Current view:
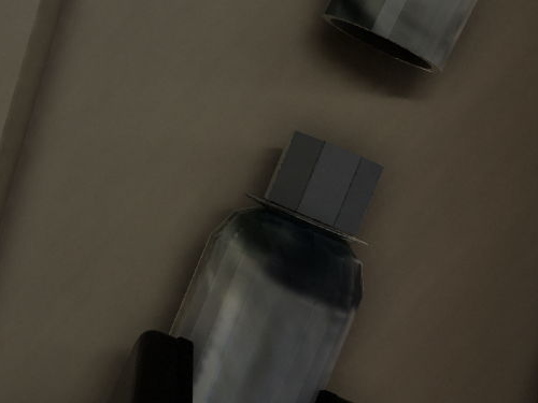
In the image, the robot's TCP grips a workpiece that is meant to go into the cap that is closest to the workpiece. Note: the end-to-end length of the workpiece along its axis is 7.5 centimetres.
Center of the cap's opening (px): (380, 43)
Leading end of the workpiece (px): (337, 148)

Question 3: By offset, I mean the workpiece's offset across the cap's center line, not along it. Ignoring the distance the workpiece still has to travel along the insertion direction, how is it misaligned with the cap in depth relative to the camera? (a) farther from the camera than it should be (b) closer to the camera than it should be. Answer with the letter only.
b

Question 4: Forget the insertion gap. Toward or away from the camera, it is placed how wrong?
Too much toward the camera
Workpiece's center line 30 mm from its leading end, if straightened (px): (235, 350)

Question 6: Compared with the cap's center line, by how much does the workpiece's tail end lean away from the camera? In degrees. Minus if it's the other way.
0
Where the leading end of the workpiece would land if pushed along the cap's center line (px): (389, 45)
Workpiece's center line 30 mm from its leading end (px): (250, 357)
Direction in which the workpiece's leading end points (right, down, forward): [0.38, -0.92, -0.01]
